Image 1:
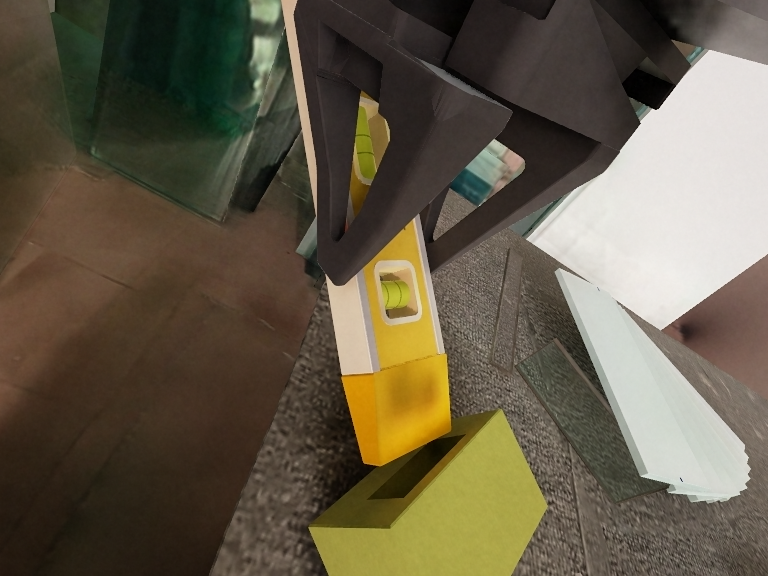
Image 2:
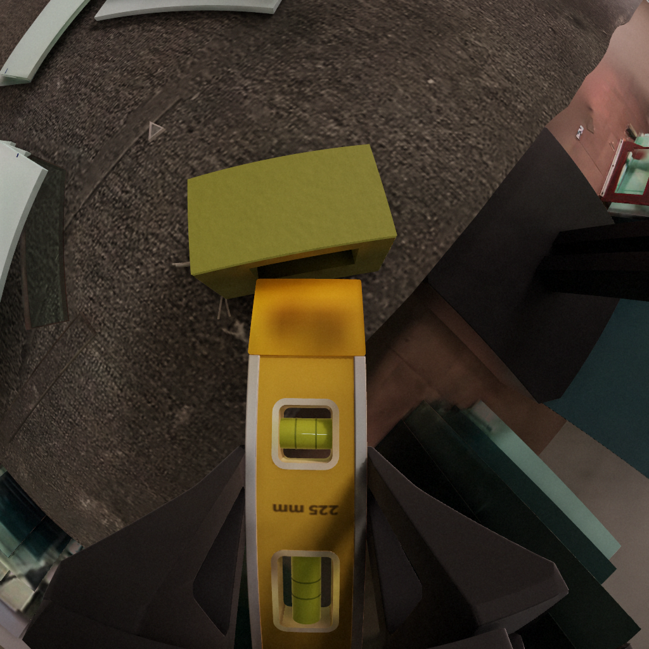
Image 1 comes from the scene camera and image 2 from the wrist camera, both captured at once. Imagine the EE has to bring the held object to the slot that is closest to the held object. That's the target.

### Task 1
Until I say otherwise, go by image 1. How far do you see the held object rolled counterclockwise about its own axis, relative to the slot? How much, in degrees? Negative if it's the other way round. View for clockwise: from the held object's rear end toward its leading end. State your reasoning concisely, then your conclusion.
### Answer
Across its leading end, its midline runs from [371, 465] to [443, 430]
Matched to the slot, that would run from [373, 466] to [441, 430]
So it's rolled about 3° clockwise
So: -3

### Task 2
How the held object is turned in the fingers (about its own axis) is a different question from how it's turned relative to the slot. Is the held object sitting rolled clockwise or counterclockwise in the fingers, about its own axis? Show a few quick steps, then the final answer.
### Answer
Across its leading end, its midline runs from [371, 465] to [443, 430]
Square in the fingers, that would run from [369, 465] to [445, 430]
So it's rolled about 2° counterclockwise
So: Counterclockwise

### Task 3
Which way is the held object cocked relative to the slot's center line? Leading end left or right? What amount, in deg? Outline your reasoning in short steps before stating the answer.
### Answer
Leading end at [410, 446]
50 mm back along its center line: [386, 309]
If it were straight, that would be at [353, 320]
The difference has a component of 34.7 px right
At about 2.7 px/mm, that's 34.7 / 2.7 = 12.9 mm
Its rear end leans asin(12.9 / 50) = 15° that way, so its leading end points left
So: Left, 15°
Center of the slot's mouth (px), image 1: [419, 464]
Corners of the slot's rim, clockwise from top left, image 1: [366, 499], [431, 440], [466, 434], [403, 497]
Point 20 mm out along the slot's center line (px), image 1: [395, 413]
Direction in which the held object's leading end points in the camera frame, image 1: [0.17, 0.98, -0.09]
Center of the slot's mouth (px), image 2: [305, 265]
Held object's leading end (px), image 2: [308, 283]
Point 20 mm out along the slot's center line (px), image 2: [314, 315]
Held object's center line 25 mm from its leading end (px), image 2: [307, 346]
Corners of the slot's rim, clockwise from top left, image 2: [248, 268], [358, 248], [354, 264], [259, 281]
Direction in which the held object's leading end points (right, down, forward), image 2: [0.00, -0.95, 0.31]
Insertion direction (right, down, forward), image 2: [-0.18, -0.97, 0.13]
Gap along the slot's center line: 7.1 mm
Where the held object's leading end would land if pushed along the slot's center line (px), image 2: [305, 265]
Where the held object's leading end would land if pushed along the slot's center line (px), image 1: [419, 465]

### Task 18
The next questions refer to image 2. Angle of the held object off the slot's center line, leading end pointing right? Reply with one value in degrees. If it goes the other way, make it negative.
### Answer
11

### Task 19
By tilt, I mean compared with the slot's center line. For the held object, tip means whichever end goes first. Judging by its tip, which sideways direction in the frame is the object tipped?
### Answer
Right
